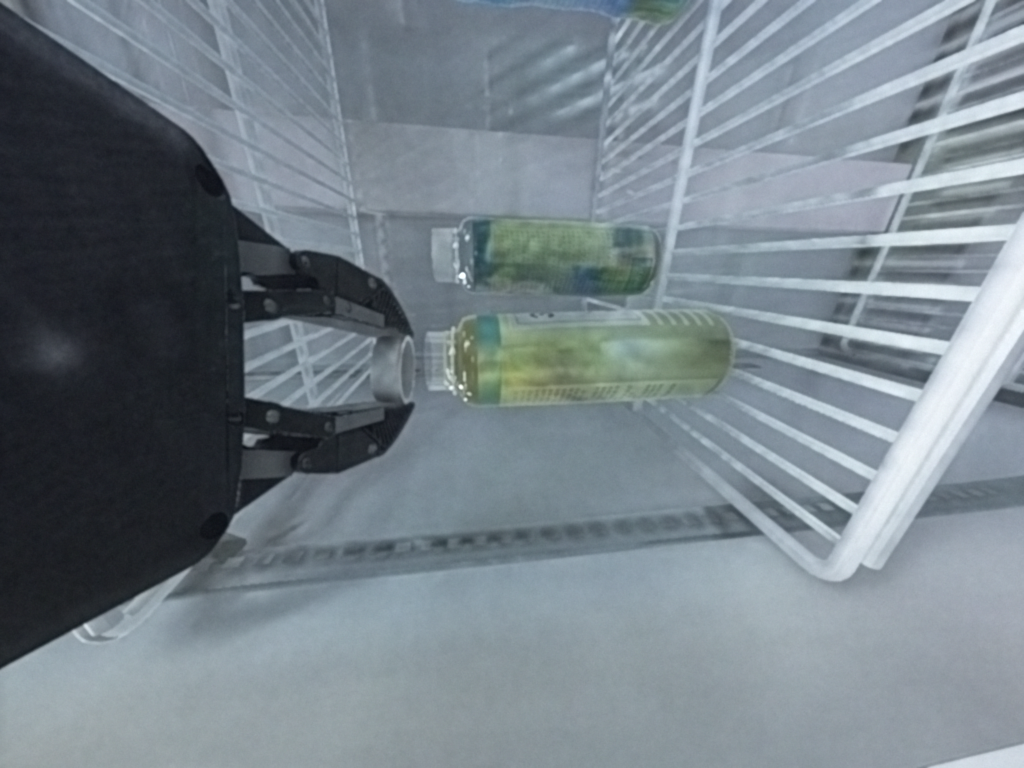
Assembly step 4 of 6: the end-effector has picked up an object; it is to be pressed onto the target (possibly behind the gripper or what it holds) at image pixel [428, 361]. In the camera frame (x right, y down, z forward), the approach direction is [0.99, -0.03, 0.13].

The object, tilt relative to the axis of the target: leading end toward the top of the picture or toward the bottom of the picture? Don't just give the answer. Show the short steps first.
Leading end at (408, 370)
10 mm back along its center line: (390, 369)
If it were straight, that would be at (390, 370)
The difference has a component of 1.0 px toward the top of the picture
At about 1.71 px/mm, that's 1.0 / 1.71 = 0.6 mm
Its tail end leans asin(0.6 / 10) = 3° that way, so its leading end points toward the bottom of the picture
=> down
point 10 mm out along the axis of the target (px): (410, 361)
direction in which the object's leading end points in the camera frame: [0.99, 0.03, 0.13]
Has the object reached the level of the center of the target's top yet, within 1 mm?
no
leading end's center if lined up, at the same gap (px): (407, 361)
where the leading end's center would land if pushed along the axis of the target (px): (429, 369)
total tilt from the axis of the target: 3 deg
